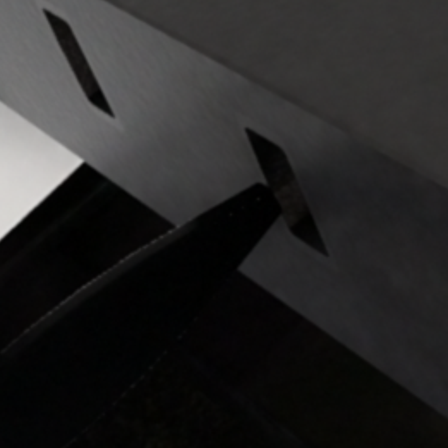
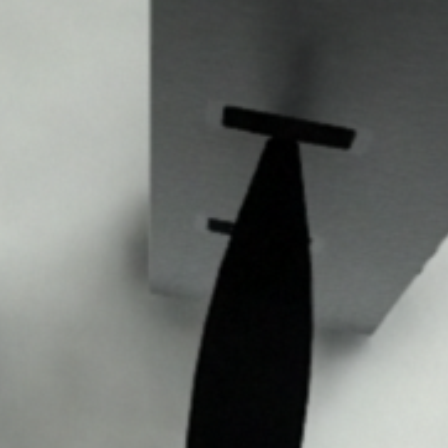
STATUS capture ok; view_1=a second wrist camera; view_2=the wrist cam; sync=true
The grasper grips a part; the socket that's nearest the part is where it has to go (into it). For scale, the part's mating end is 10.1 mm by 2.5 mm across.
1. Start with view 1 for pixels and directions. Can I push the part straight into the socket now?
Not yet. Tilt the part's back end 4° toward the top of the picture and 2° nearer to the camera, pivoting on its leading end. Then push it straight in.
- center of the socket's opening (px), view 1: (286, 192)
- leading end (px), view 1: (272, 195)
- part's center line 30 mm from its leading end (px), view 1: (54, 385)
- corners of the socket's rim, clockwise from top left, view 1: (240, 123), (283, 148), (331, 259), (289, 232)
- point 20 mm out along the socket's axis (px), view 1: (135, 306)
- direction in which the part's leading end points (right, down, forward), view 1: [0.75, -0.64, 0.17]
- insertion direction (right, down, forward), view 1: [0.79, -0.59, 0.20]
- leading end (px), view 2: (282, 141)
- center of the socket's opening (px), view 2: (287, 128)
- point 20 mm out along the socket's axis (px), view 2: (254, 299)
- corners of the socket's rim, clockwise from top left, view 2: (223, 104), (358, 129), (349, 152), (220, 127)
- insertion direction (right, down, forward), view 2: [0.20, -0.98, 0.04]
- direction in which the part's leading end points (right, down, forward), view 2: [0.12, -0.99, 0.05]
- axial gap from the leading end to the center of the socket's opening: 1 mm
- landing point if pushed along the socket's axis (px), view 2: (284, 129)
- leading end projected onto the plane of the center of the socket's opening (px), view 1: (282, 187)
